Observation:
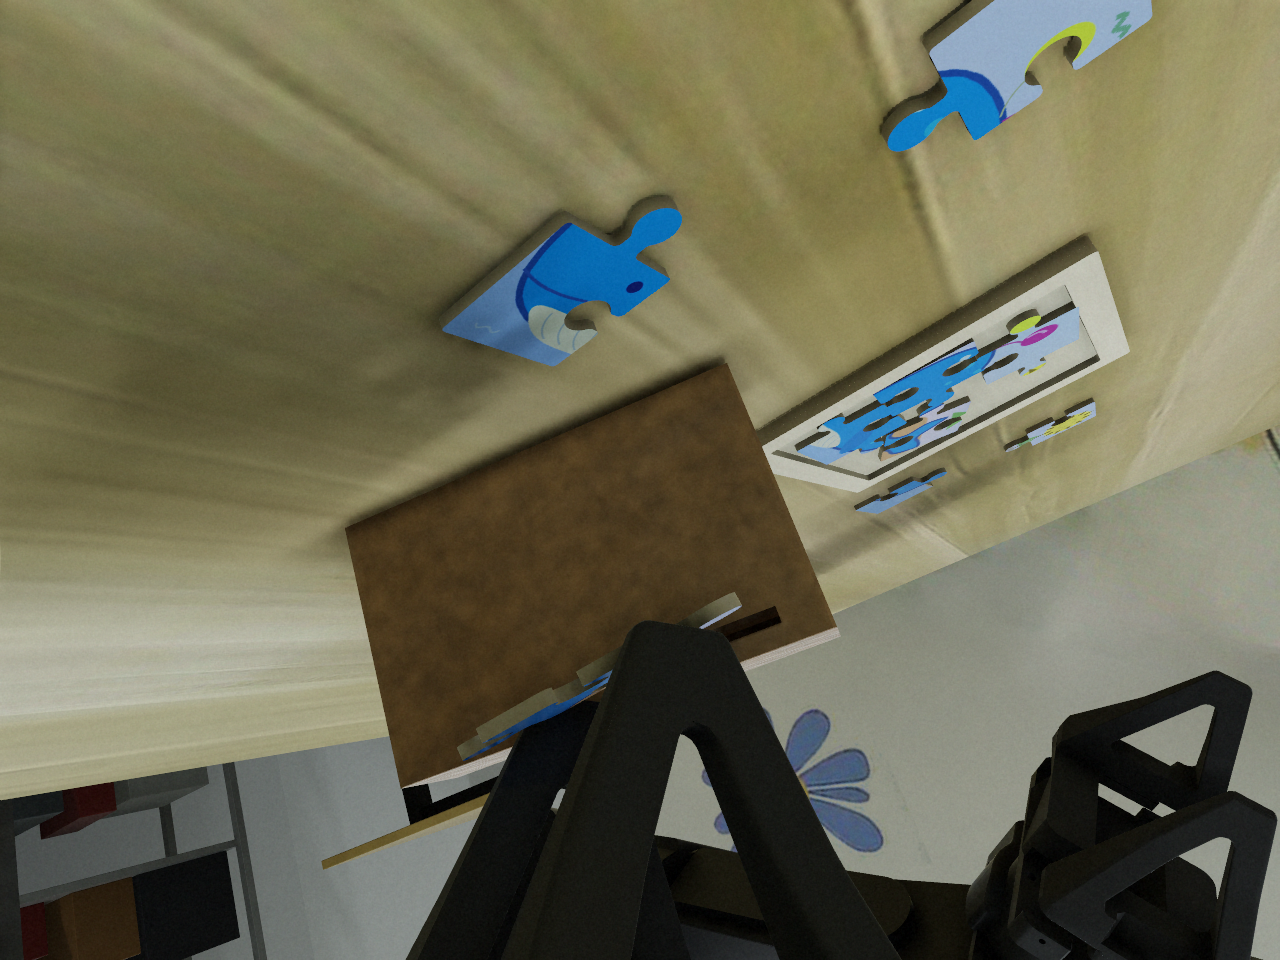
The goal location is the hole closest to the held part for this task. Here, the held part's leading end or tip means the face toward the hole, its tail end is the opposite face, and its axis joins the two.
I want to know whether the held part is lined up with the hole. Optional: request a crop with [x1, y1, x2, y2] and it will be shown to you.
[360, 450, 830, 920]
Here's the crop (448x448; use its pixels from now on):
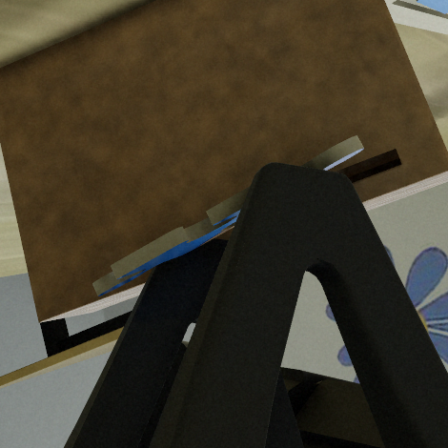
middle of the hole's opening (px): [286, 198]
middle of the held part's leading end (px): [250, 210]
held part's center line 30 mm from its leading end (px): [193, 227]
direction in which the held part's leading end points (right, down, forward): [0.27, 0.14, 0.95]
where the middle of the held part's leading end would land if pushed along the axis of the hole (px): [288, 214]
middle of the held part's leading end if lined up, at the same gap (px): [248, 191]

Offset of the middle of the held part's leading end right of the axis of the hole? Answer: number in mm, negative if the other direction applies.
0

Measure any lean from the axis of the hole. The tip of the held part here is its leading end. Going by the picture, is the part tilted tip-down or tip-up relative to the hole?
tip-up

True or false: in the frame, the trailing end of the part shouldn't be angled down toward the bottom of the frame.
True

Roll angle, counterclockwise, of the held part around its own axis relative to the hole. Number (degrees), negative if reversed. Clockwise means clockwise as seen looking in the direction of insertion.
8

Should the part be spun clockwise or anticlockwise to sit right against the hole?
clockwise

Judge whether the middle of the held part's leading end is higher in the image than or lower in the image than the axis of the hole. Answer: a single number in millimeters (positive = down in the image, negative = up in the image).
3
